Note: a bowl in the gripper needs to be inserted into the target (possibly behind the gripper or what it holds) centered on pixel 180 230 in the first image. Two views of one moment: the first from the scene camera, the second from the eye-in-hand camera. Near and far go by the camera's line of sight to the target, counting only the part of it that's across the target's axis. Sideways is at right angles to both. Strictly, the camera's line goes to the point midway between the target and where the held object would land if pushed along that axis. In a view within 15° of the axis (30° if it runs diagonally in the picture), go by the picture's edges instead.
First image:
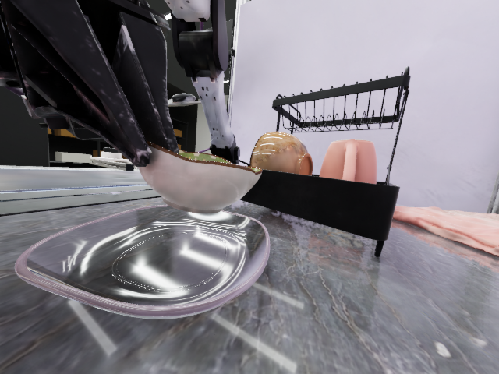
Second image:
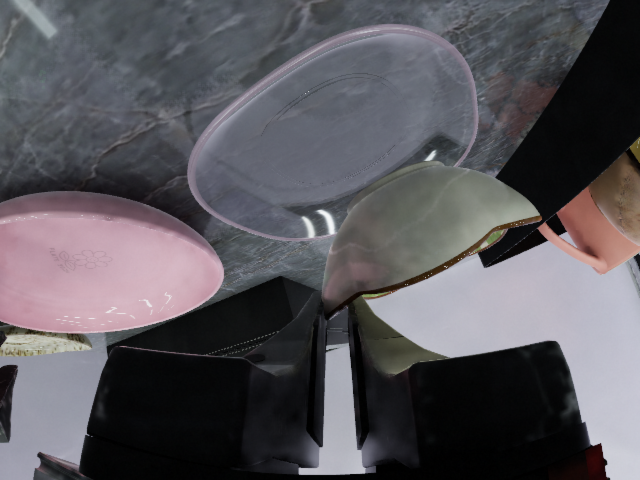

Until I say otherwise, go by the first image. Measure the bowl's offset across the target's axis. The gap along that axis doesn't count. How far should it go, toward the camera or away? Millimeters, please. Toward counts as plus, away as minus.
+10.1 mm

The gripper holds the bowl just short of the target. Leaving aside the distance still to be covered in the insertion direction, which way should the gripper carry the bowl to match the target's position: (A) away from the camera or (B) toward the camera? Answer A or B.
B

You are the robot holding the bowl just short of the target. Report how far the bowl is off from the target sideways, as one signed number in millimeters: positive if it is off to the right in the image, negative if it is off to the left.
+10.0 mm

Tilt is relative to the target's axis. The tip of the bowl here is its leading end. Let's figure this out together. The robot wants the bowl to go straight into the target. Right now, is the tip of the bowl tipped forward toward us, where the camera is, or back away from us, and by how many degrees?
Back away from us, 4.6 degrees.

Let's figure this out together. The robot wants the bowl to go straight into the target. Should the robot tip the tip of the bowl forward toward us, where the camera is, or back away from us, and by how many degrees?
Forward toward us, 4.6 degrees.

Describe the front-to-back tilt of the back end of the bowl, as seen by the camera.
Leaning toward the camera

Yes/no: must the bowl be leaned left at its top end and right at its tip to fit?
yes

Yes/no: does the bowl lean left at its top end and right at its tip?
no
